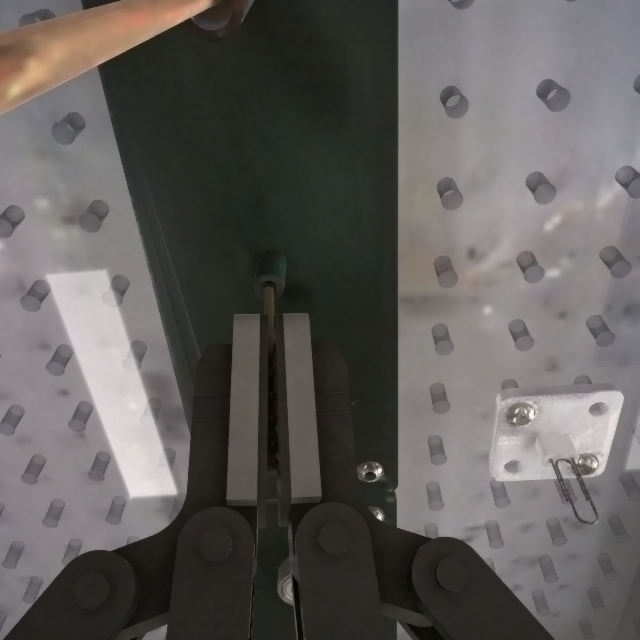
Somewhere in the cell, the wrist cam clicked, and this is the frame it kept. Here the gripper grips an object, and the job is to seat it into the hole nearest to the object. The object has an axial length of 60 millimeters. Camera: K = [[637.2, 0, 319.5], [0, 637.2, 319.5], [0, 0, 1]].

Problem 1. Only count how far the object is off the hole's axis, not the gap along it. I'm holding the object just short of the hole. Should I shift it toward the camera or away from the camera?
I should shift it away from the camera.

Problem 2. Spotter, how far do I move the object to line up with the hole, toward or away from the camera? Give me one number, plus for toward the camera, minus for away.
-1.6 mm

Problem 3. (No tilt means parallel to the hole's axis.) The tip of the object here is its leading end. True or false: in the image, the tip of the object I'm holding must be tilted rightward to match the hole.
True

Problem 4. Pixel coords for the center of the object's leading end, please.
(268,289)

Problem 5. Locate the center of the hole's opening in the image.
(268,288)

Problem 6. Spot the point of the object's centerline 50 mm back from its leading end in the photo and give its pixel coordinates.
(272,427)

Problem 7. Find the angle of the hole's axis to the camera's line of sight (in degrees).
31°

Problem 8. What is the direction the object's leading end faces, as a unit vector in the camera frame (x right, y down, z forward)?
[-0.08, -0.57, 0.82]

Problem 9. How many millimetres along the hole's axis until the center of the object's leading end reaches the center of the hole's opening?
3.5 mm

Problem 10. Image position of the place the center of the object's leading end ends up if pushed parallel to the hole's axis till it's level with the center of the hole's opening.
(269,282)

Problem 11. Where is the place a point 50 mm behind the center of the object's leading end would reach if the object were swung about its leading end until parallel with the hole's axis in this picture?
(251,426)

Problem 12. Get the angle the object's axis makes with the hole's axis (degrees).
5°
